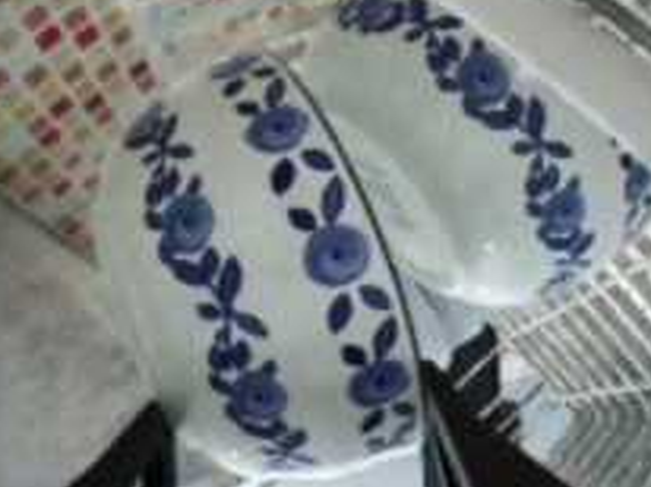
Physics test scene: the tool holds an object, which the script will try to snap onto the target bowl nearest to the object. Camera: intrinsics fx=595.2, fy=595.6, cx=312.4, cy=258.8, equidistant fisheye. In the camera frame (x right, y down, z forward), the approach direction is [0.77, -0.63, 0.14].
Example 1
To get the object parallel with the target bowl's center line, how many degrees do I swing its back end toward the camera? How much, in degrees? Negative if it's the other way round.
-3

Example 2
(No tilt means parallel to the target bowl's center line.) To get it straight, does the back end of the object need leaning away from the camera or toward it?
Away from the camera

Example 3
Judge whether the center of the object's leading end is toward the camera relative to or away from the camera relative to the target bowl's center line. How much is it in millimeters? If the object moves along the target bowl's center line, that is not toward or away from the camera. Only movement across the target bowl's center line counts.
Unclear from this view: somewhere between 9 mm toward and 8 mm away. A closer look or another angle would help.

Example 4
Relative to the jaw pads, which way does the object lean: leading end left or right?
right

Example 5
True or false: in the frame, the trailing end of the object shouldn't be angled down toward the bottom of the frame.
False

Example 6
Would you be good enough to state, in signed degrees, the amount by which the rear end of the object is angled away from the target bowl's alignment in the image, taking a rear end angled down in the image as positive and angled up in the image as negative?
-17°
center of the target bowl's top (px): (378, 204)
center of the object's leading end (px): (321, 252)
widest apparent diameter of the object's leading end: 439 px
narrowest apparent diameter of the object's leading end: 97 px
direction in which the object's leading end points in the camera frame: [0.91, -0.37, 0.18]
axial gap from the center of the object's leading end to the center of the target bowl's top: 28 mm
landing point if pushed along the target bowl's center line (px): (379, 205)
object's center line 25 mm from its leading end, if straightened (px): (267, 297)
